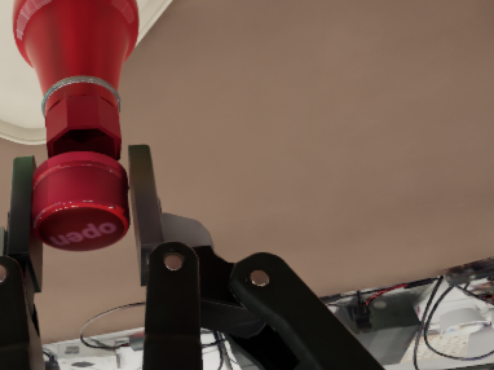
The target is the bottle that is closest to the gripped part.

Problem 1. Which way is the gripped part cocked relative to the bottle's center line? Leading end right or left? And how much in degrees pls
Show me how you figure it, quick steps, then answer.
Leading end at (80, 182)
10 mm back along its center line: (80, 209)
If it were straight, that would be at (81, 209)
The difference has a component of 0.6 px left
At about 3.41 px/mm, that's 0.6 / 3.41 = 0.2 mm
Its tail end leans asin(0.2 / 10) = 1° that way, so its leading end points right
=> Right, 1°

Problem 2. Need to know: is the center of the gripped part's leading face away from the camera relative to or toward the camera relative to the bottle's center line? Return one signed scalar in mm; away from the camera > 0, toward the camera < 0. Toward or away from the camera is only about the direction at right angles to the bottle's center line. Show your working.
Leading end at (80, 182), bottle at (84, 151)
Gap along the axis ≈ 7.1 mm
Pushed straight on, it lands at (79, 164)
Its miss has a component of 12.4 px away from the camera
Scale that way ≈ 2.07 px/mm
Offset = 12.4 / 2.07 = 6.0 mm
=> 6.0
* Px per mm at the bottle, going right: 3.3
